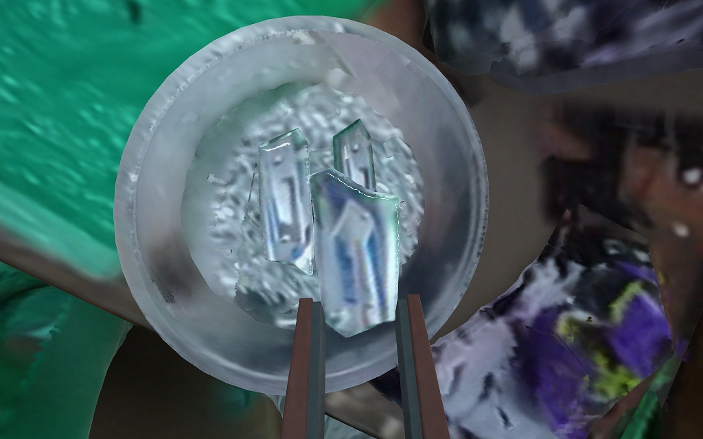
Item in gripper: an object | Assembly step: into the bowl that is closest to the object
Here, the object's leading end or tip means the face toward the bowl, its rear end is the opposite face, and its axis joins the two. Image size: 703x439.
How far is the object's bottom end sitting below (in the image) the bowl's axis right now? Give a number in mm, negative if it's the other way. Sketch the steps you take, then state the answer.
Leading end at (356, 267), bowl at (331, 221)
Gap along the axis ≈ 13.1 mm
Pushed straight in, it lands at (346, 258)
Its miss has a component of 37.7 px down in the image
Scale that way ≈ 2.48 px/mm
Offset = 37.7 / 2.48 = 15.2 mm
Answer: 15.2
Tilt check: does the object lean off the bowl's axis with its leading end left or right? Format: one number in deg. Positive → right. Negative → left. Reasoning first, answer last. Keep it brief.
Leading end at (356, 267)
10 mm back along its center line: (357, 277)
If it were straight, that would be at (366, 276)
The difference has a component of 8.3 px left
At about 2.81 px/mm, that's 8.3 / 2.81 = 3.0 mm
Its rear end leans asin(3.0 / 10) = 17° that way, so its leading end points right
Answer: 17
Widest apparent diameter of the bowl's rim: 360 px
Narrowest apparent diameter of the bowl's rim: 341 px
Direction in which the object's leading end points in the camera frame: [-0.01, -0.20, 0.98]
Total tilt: 17 deg
